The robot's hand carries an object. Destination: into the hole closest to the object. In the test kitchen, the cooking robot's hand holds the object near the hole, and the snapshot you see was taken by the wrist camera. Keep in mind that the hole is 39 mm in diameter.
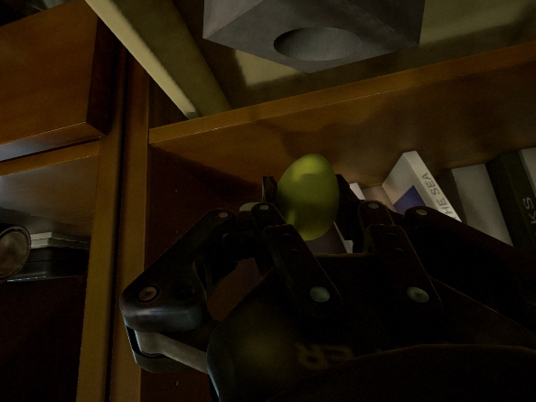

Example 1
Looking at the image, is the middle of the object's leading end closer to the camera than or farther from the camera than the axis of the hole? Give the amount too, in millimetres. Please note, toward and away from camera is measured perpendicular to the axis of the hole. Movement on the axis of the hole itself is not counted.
8 mm farther

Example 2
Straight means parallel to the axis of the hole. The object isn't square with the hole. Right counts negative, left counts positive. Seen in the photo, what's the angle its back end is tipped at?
6.1°

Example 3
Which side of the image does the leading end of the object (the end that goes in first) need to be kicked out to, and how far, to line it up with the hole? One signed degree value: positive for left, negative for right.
6.1°

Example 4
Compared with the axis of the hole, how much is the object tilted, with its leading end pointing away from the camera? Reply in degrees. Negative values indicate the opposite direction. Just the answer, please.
-29.6

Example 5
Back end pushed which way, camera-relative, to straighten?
Toward the camera.

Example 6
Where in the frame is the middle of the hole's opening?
x=315, y=46

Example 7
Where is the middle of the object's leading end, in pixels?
x=316, y=155

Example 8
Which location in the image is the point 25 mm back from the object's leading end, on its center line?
x=307, y=194

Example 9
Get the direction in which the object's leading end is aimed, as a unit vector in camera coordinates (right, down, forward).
[0.07, -0.80, -0.60]

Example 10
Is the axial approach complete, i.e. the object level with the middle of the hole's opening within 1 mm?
no

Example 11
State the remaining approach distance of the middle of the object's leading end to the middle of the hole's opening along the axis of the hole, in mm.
50 mm

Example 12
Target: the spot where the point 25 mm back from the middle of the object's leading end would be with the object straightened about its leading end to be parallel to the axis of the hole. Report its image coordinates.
x=311, y=204

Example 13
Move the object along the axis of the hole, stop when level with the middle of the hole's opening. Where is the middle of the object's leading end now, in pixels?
x=326, y=52
